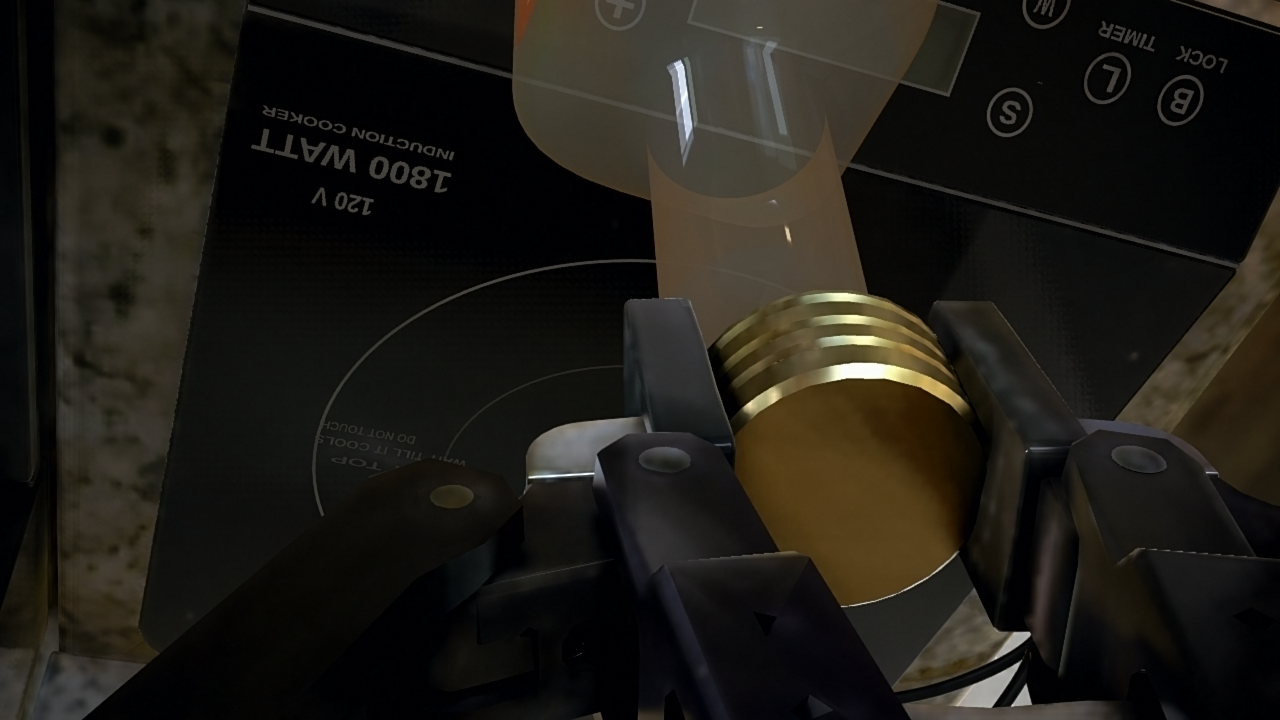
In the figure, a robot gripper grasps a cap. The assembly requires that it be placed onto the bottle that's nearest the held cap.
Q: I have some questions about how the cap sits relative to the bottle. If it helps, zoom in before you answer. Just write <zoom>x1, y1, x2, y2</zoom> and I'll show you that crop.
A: <zoom>470, 60, 1040, 630</zoom>
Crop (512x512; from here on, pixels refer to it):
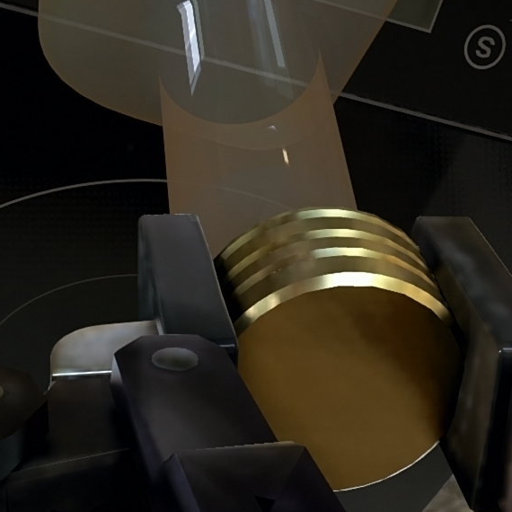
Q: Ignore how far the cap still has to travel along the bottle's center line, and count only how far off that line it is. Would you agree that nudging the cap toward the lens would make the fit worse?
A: No
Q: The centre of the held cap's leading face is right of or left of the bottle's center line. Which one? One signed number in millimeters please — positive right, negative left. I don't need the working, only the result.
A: +4
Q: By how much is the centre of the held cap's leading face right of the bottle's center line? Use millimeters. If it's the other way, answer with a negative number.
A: +4
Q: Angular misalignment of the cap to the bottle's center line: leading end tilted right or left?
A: Left
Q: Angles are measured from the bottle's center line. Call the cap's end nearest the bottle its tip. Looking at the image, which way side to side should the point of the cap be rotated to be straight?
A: Right
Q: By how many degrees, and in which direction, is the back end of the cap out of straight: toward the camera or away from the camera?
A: 13°, toward the camera
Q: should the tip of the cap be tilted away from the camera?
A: no
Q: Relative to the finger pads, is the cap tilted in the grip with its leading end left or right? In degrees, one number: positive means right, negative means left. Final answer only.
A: 0
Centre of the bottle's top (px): [269, 258]
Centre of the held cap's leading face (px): [313, 314]
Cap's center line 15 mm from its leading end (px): [336, 385]
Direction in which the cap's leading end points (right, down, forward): [-0.07, -0.51, 0.86]
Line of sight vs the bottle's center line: 45 degrees
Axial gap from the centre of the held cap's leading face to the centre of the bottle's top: 9 mm
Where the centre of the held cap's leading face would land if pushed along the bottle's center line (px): [304, 263]
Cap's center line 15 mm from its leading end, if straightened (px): [330, 407]
